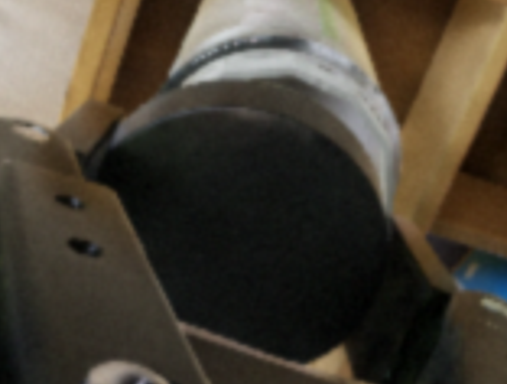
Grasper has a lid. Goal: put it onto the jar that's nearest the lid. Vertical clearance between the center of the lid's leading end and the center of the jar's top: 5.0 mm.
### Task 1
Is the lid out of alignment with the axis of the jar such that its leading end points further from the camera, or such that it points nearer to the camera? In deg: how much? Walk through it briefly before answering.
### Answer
Leading end at (235, 220)
10 mm back along its center line: (231, 250)
If it were straight, that would be at (231, 249)
The difference has a component of 0.9 px further from the camera
At about 5.5 px/mm, that's 0.9 / 5.5 = 0.2 mm
Its rear end leans asin(0.2 / 10) = 1° that way, so its leading end points nearer to the camera
Answer: 1° nearer

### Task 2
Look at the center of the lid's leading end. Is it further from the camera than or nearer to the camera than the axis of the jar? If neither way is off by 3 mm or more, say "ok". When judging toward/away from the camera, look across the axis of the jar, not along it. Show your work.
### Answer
Leading end at (235, 220), jar at (268, 188)
Gap along the axis ≈ 5.0 mm
Pushed straight on, it lands at (236, 206)
Its miss has a component of 20.3 px further from the camera
Scale that way ≈ 5.19 px/mm
Offset = 20.3 / 5.19 = 3.9 mm
Answer: further

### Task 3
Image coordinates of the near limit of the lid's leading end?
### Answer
(245, 78)

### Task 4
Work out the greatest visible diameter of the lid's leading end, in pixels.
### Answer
295

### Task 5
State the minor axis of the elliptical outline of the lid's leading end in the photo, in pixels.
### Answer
259

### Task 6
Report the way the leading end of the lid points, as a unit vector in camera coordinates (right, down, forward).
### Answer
[0.02, -0.34, 0.94]

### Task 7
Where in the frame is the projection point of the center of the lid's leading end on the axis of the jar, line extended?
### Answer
(268, 202)
